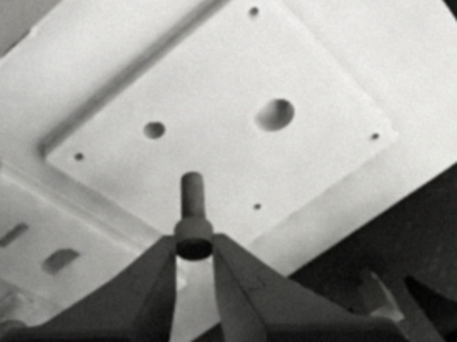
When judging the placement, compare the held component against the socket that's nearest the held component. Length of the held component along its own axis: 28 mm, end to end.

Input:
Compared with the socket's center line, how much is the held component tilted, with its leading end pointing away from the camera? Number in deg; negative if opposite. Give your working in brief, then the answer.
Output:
If it were straight, the held component would be seen about 46° from end-on
It's seen about 49° from end-on
Its back end leans 49 - 46 = 3° away from the camera, so its leading end points toward the camera
=> -3
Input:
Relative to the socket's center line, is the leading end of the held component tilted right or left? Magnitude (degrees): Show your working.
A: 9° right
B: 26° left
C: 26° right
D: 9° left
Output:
Leading end at (192, 179)
20 mm back along its center line: (193, 227)
If it were straight, that would be at (203, 223)
The difference has a component of 10.1 px left
At about 3.09 px/mm, that's 10.1 / 3.09 = 3.3 mm
Its back end leans asin(3.3 / 20) = 9° that way, so its leading end points right
=> A
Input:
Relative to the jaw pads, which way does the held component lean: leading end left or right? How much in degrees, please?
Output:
0°
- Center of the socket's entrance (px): (153, 130)
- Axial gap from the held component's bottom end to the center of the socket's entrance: 31.1 mm
